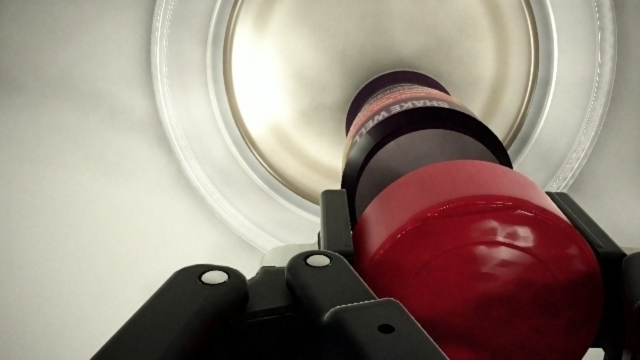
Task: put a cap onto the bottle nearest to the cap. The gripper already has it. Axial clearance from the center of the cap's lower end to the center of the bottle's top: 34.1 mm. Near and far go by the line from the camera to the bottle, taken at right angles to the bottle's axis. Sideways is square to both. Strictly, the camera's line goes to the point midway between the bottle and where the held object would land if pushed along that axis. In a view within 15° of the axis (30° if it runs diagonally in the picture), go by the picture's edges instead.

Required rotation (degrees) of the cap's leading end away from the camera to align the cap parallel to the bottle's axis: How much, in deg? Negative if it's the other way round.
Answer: 5

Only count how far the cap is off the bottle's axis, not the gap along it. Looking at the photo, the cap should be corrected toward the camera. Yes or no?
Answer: Yes

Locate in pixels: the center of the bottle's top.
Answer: (432, 204)

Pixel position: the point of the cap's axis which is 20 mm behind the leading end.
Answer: (477, 311)

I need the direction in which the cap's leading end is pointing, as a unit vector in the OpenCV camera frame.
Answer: [-0.01, -0.35, 0.94]

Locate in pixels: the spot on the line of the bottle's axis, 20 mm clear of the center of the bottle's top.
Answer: (442, 230)

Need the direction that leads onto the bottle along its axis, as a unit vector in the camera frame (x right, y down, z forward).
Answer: [0.04, -0.28, 0.96]

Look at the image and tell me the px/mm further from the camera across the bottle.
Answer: 3.5

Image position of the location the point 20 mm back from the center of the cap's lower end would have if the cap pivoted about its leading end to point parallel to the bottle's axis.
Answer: (472, 304)

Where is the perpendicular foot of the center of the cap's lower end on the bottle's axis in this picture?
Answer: (450, 252)

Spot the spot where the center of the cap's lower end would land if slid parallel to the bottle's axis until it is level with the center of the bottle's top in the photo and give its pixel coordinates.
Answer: (436, 213)
